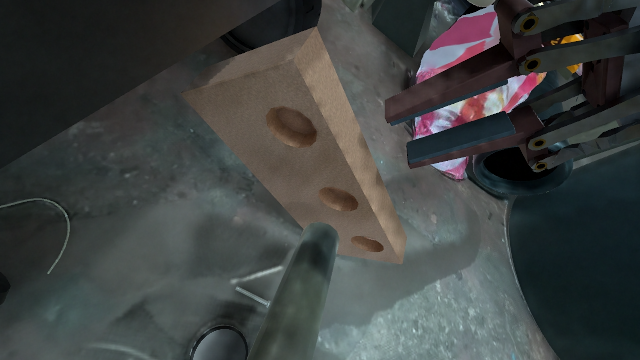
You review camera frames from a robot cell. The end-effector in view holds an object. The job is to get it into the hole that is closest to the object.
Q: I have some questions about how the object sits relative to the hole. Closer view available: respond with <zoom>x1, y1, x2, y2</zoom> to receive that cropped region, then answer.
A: <zoom>170, 80, 450, 360</zoom>
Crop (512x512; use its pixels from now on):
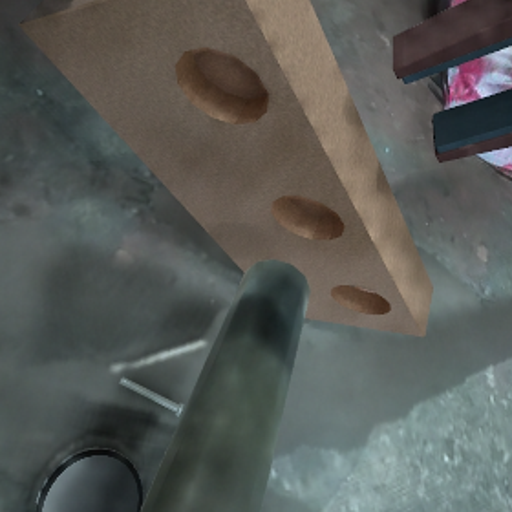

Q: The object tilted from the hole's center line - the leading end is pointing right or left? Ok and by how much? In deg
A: 0 deg

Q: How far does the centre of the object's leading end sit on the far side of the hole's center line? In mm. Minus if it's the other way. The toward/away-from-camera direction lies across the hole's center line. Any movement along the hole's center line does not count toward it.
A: 1.6

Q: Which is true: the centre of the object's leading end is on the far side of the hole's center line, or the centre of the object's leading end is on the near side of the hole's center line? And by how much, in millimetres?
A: 1.6 mm to the far side

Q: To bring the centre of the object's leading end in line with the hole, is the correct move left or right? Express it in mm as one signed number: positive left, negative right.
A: -2.3

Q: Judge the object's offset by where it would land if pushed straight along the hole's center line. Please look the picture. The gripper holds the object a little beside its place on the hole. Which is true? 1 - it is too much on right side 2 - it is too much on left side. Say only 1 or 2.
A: 2

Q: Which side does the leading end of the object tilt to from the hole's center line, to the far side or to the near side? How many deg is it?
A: 27 deg to the far side

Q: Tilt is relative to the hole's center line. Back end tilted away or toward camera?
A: toward

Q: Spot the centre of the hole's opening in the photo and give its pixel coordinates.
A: (306, 219)

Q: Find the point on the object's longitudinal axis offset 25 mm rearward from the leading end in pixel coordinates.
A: (261, 329)

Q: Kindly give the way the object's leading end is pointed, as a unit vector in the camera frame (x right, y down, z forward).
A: [0.24, -0.46, 0.85]

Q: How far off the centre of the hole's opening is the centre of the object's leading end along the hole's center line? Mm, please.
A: 32.3 mm

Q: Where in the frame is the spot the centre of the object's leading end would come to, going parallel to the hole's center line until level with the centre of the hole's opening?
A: (301, 219)

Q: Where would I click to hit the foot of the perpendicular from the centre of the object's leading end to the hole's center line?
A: (283, 285)

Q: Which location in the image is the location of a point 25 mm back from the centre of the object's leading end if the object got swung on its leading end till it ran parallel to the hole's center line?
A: (255, 343)

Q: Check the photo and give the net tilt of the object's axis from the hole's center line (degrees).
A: 27
